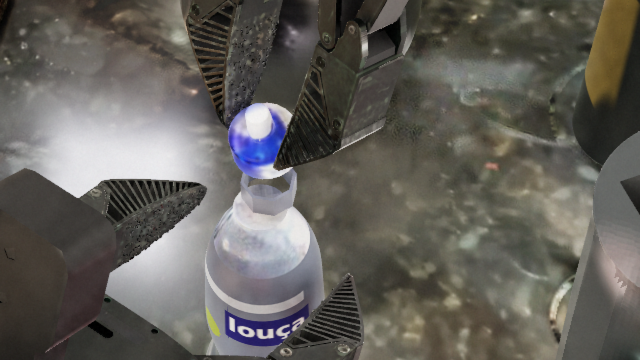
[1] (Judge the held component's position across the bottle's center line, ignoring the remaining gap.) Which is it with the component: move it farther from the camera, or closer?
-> Move it closer to the camera, 5.0 mm.

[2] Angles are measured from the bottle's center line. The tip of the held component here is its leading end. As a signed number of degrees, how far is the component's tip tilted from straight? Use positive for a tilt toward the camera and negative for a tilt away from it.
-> -6°

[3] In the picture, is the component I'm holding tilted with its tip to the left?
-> No
